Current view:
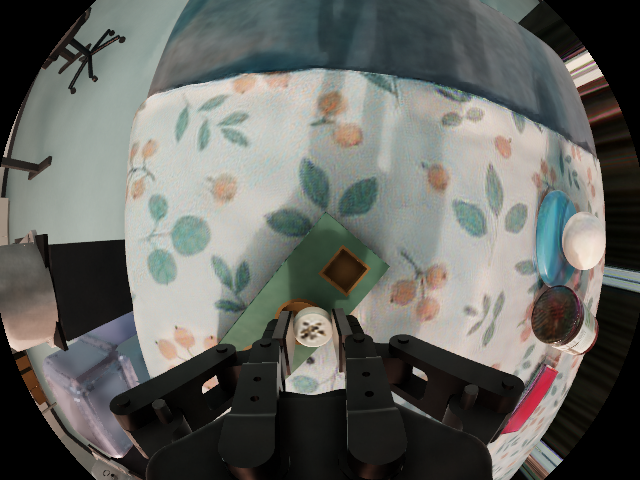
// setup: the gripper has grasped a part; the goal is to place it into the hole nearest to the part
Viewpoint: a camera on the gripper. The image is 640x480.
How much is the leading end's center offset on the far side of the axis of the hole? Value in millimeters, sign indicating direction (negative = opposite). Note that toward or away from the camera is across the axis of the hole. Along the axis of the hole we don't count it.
-2
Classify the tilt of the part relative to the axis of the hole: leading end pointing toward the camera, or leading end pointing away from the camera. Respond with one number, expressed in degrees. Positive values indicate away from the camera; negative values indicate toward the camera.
+0.2
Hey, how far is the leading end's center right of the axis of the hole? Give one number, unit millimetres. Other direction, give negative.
+8
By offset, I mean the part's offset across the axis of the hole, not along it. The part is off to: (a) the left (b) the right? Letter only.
b
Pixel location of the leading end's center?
(313, 323)
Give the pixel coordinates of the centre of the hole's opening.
(300, 322)
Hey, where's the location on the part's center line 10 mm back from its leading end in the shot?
(313, 330)
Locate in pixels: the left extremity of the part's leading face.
(293, 322)
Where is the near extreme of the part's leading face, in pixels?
(314, 306)
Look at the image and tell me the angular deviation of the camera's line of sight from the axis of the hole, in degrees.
23.6 degrees
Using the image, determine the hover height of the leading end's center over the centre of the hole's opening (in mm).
5 mm
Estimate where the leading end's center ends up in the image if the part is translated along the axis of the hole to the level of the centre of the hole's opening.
(313, 320)
